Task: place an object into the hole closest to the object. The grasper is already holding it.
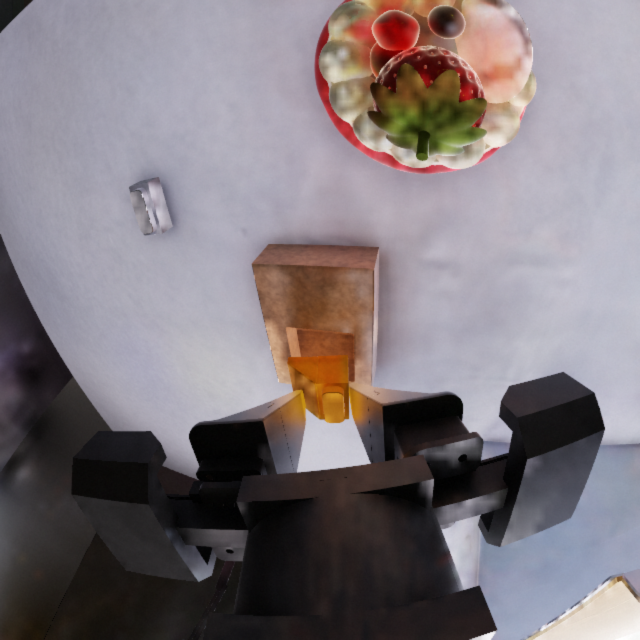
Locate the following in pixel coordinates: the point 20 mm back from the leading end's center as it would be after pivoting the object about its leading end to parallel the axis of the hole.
(310, 403)

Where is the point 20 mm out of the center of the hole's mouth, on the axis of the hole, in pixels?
(312, 383)

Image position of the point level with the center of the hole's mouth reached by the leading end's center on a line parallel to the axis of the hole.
(321, 371)

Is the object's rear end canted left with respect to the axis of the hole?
No

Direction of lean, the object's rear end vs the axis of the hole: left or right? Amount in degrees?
Right, 11 degrees

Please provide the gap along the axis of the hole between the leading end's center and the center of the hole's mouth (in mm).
4 mm

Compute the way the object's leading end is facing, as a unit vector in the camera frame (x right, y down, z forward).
[0.04, -0.62, 0.78]

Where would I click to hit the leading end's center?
(320, 375)

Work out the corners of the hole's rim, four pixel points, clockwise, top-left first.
(285, 326), (353, 333), (354, 382), (294, 374)

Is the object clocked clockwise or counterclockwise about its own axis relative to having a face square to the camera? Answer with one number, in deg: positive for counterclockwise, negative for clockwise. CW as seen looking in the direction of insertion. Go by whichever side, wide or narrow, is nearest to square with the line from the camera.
+6

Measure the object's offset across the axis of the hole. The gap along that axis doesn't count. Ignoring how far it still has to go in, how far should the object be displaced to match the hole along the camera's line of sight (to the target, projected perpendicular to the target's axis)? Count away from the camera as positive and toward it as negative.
-12 mm

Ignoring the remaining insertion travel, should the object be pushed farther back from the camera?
No.

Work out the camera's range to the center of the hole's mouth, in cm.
18.0 cm

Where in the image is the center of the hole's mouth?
(321, 356)

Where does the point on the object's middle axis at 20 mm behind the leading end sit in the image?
(318, 404)

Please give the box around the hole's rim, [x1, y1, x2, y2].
[285, 326, 354, 382]

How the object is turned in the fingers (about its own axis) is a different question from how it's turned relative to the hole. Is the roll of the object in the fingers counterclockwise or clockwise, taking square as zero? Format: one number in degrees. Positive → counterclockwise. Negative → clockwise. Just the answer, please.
-2
